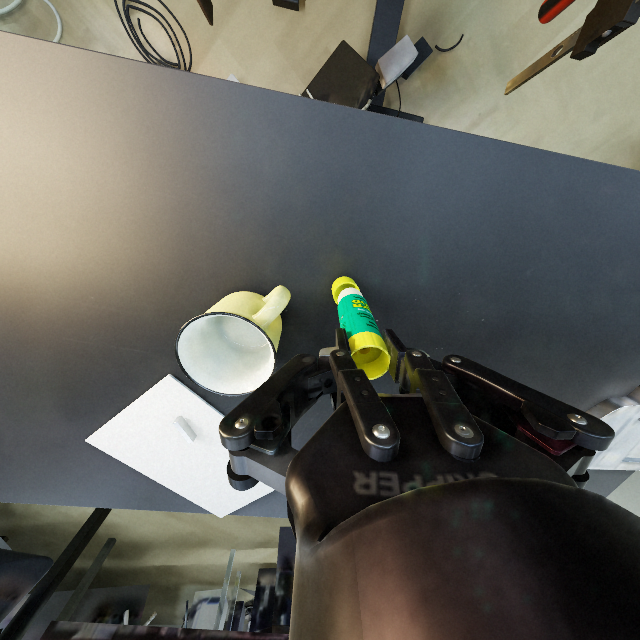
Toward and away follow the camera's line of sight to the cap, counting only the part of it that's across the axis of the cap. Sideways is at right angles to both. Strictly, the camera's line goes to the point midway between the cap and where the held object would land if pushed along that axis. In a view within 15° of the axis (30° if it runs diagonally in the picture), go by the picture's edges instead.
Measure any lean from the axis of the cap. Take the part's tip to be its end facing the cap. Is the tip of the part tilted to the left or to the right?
The tip is tilted to the right.

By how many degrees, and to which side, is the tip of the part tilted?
4° to the right

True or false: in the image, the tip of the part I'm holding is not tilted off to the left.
True

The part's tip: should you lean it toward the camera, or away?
away

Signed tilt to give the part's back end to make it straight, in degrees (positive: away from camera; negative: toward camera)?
-4°

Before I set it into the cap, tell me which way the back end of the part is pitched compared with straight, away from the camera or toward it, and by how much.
Away from the camera by 4°
